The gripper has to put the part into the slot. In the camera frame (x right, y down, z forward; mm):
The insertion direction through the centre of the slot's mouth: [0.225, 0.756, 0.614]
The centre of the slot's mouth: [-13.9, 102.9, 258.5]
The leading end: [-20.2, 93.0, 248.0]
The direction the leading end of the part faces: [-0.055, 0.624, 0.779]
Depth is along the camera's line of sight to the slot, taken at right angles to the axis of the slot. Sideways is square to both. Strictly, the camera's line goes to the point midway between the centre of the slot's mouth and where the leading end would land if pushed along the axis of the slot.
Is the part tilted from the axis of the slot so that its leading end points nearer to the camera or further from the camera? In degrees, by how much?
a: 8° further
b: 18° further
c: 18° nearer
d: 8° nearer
b
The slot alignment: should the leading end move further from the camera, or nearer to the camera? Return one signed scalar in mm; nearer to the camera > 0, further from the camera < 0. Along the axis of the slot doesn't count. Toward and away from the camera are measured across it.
-0.4
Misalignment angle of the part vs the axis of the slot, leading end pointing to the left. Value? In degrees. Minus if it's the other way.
+8
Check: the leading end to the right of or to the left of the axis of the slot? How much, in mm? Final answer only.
3.5 mm left
